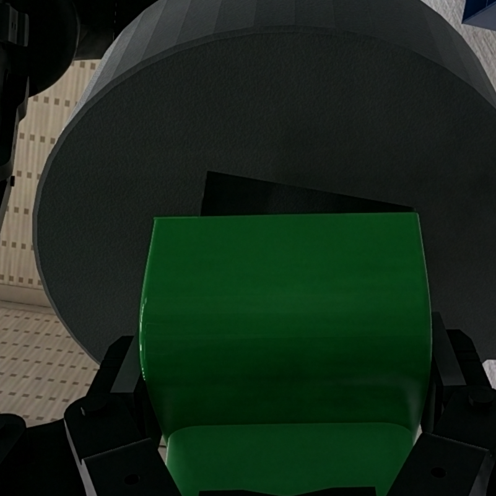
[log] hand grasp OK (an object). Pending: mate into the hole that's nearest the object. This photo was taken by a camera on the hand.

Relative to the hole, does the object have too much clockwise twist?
No.
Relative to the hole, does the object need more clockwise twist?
Yes.
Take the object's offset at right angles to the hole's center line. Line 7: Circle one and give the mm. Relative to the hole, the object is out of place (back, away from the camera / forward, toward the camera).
Forward, toward the camera, 20.5 mm
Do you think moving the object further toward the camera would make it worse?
Yes
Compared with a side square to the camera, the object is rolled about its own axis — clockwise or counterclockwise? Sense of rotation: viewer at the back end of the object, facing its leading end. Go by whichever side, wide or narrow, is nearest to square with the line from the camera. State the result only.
counterclockwise
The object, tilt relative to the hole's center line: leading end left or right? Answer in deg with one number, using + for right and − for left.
-0.3
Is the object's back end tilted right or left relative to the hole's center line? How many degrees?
right, 0.3°
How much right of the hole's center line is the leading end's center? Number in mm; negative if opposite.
-0.5
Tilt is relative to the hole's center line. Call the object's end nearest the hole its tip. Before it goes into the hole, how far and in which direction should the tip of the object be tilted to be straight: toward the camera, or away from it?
12.8° away from the camera
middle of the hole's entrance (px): [291, 271]
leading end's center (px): [289, 293]
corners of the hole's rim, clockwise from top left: [206, 169], [416, 208], [362, 354], [180, 327]
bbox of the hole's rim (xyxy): [180, 169, 416, 354]
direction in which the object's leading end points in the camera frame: [-0.02, -0.75, 0.66]
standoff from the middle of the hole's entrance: 34.7 mm
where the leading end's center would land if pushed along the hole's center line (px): [290, 219]
